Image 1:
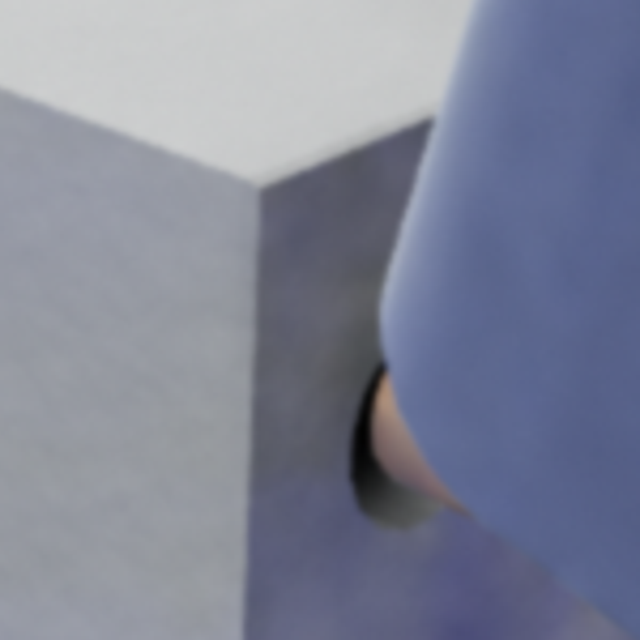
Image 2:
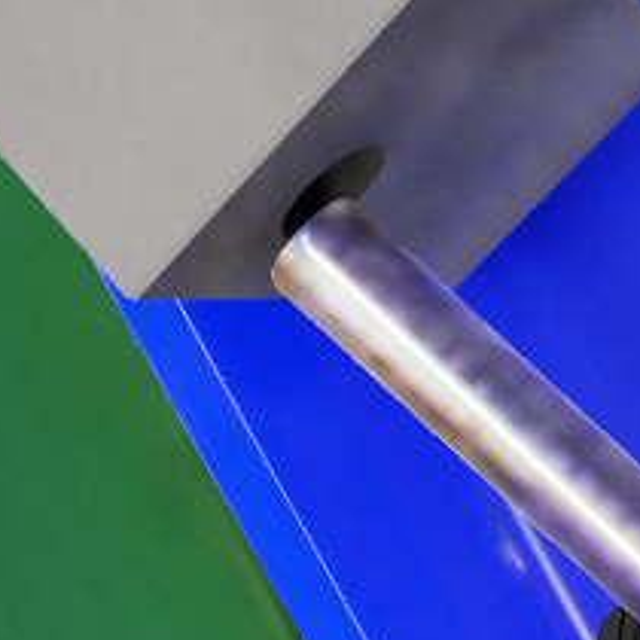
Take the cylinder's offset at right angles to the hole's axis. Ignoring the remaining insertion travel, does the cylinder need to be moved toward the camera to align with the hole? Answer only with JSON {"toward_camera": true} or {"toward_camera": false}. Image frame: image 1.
{"toward_camera": false}
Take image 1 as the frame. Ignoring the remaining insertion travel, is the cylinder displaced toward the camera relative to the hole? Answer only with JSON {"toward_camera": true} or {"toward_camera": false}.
{"toward_camera": true}
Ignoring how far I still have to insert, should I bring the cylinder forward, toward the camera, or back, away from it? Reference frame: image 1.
I should bring it back.
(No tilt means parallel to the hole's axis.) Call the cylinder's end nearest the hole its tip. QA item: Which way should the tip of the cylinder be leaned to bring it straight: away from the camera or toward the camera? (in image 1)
The tip should be leaned 7° away from the camera.
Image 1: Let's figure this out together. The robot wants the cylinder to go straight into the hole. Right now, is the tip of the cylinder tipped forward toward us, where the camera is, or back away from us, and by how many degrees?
Forward toward us, 7 degrees.
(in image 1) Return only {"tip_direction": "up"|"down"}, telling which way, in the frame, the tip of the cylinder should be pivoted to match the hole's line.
{"tip_direction": "down"}
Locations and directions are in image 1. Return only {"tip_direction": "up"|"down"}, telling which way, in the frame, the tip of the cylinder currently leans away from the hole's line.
{"tip_direction": "up"}
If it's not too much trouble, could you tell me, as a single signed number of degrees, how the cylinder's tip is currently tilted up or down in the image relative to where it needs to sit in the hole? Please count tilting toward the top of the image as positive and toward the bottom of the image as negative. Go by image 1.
+4°
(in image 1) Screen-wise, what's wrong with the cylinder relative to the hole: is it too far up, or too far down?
It's too far up on the screen.
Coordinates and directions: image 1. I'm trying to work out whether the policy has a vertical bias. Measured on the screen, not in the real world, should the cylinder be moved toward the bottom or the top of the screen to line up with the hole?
Bottom
